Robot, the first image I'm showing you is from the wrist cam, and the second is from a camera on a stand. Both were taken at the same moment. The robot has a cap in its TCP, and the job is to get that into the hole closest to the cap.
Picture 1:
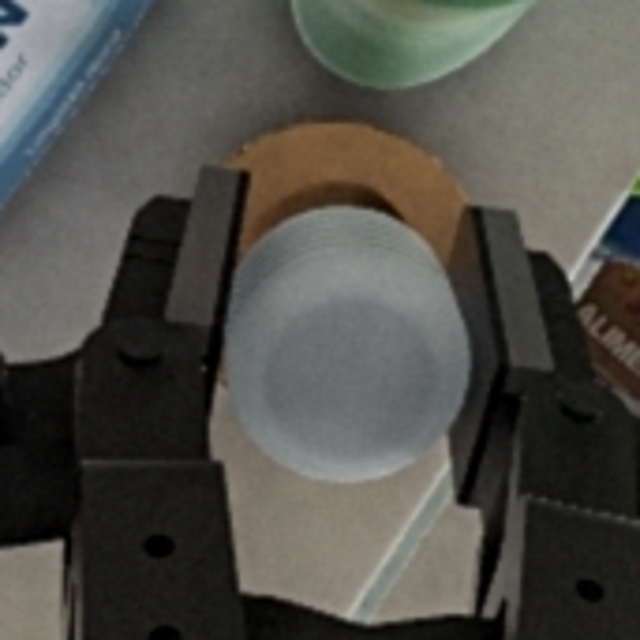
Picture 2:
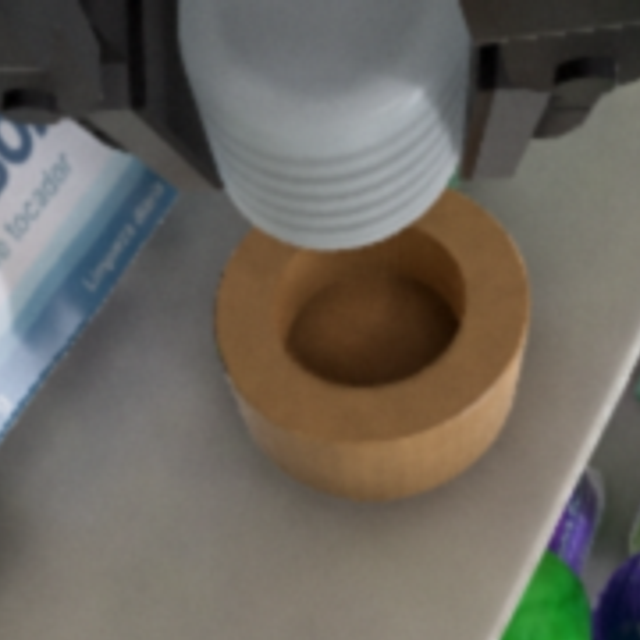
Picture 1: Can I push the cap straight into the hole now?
No. Tilt the cap's rear end 12° toward the top of the picture, pivoting on its leading end. Shift the cap 2 mm right and 1 mm toward the top of the picture. Then slide it straight in.
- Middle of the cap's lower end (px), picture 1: (340, 313)
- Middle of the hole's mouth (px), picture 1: (334, 275)
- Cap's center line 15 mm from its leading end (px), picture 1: (345, 354)
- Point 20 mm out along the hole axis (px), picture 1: (342, 289)
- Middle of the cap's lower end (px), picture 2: (338, 131)
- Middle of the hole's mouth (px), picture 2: (367, 301)
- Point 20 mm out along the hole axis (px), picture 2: (359, 216)
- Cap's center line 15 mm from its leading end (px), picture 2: (325, 45)
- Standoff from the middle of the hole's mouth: 37 mm
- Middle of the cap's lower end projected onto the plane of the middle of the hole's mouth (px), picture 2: (358, 309)
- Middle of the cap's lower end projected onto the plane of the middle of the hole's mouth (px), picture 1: (324, 282)
